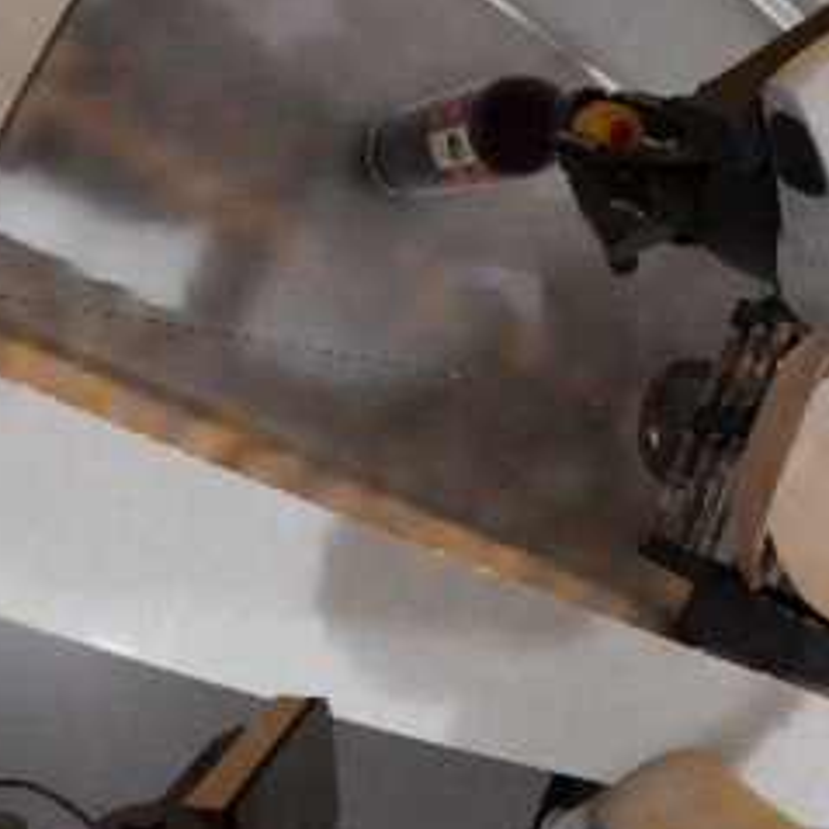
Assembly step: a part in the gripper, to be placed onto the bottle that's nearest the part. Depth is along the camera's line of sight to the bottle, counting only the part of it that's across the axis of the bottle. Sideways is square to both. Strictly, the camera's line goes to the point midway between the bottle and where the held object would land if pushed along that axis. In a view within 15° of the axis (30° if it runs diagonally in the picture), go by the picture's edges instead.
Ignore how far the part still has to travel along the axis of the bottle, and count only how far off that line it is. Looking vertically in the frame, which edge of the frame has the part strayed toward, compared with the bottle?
The bottom edge
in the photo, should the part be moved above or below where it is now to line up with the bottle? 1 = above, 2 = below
1
